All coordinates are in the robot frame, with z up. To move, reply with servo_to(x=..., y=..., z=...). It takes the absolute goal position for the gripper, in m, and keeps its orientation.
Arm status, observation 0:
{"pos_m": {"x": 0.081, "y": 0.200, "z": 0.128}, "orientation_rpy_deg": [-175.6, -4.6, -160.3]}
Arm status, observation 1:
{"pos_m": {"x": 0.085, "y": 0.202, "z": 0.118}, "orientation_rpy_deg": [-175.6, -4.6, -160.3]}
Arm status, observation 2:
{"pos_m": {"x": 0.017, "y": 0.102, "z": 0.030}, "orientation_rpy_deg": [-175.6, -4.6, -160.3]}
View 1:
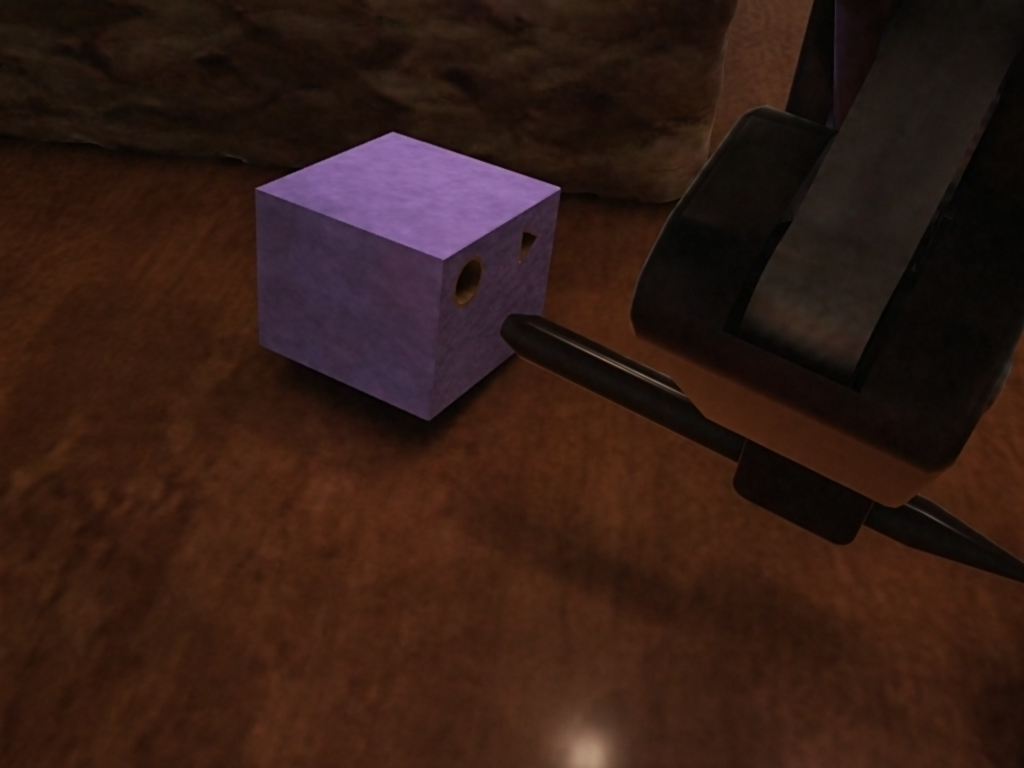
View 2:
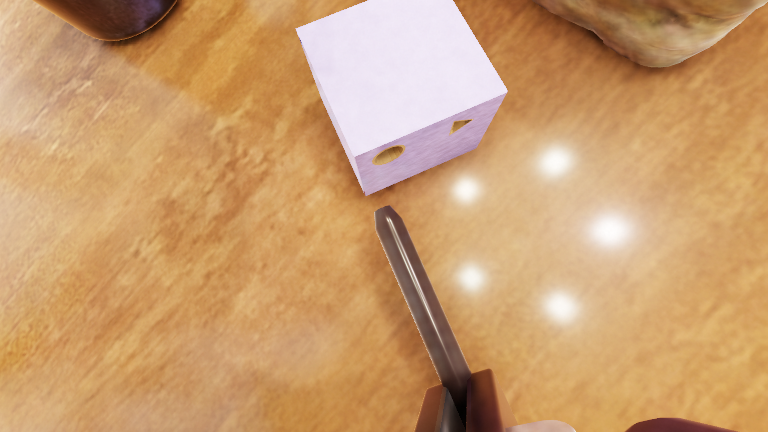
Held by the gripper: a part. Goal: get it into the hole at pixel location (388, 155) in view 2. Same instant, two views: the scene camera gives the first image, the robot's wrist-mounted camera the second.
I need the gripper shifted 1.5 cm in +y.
servo_to(x=0.017, y=0.117, z=0.030)
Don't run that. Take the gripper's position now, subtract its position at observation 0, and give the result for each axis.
{"x": -0.064, "y": -0.098, "z": -0.098}
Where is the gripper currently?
{"x": 0.017, "y": 0.102, "z": 0.030}
